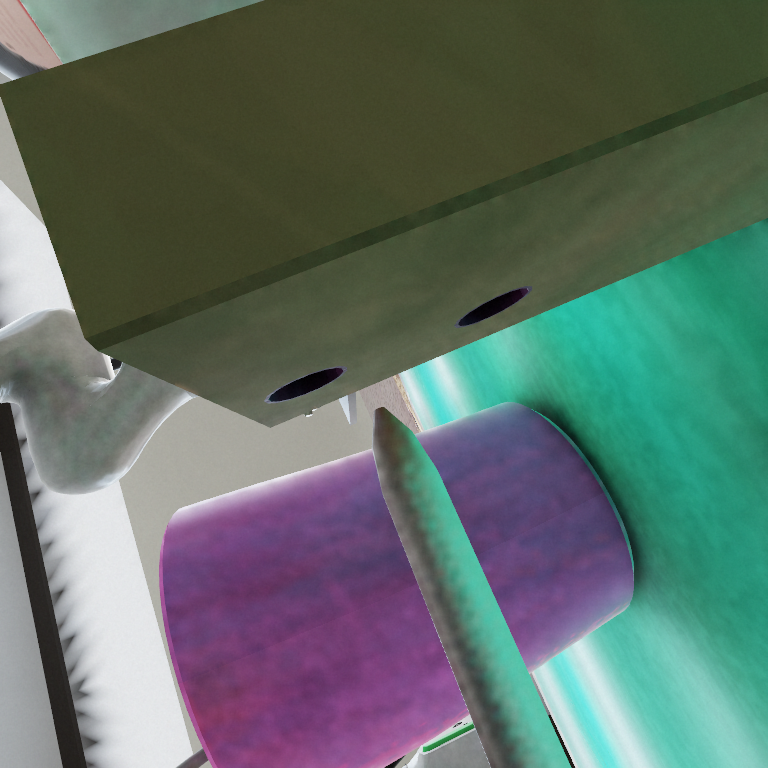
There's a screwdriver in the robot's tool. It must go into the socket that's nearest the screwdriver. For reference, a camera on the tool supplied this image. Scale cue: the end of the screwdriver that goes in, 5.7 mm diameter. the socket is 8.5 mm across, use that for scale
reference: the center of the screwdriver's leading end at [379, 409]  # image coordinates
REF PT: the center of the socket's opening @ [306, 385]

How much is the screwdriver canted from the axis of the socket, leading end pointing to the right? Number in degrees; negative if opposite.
2
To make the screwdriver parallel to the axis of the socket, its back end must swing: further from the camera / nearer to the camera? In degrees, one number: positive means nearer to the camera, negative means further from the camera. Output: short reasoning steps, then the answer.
Leading end at [379, 409]
30 mm back along its center line: [518, 741]
If it were straight, that would be at [508, 704]
The difference has a component of 47.0 px nearer to the camera
At about 7.03 px/mm, that's 47.0 / 7.03 = 6.7 mm
Its back end leans asin(6.7 / 30) = 13° that way, so its leading end points further from the camera
So: -13
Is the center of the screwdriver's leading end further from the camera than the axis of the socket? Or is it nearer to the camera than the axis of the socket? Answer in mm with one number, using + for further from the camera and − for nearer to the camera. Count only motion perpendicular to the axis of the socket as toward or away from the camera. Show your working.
Leading end at [379, 409], socket at [306, 385]
Gap along the axis ≈ 5.9 mm
Pushed straight in, it lands at [356, 358]
Its miss has a component of 5.8 px nearer to the camera
Scale that way ≈ 1.98 px/mm
Offset = 5.8 / 1.98 = 2.9 mm
So: -2.9
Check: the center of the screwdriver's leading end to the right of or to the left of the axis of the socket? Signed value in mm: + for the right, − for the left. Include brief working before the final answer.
Leading end at [379, 409], socket at [306, 385]
Gap along the axis ≈ 5.9 mm
Pushed straight in, it lands at [356, 358]
Its miss has a component of 56.5 px to the right
Scale that way ≈ 9.47 px/mm
Offset = 56.5 / 9.47 = 6.0 mm
So: 6.0
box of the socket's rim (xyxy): [269, 368, 343, 401]
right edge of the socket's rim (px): [343, 369]
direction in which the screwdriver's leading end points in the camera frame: [-0.37, -0.86, 0.36]
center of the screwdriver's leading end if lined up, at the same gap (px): [327, 434]
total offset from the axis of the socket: 6.7 mm
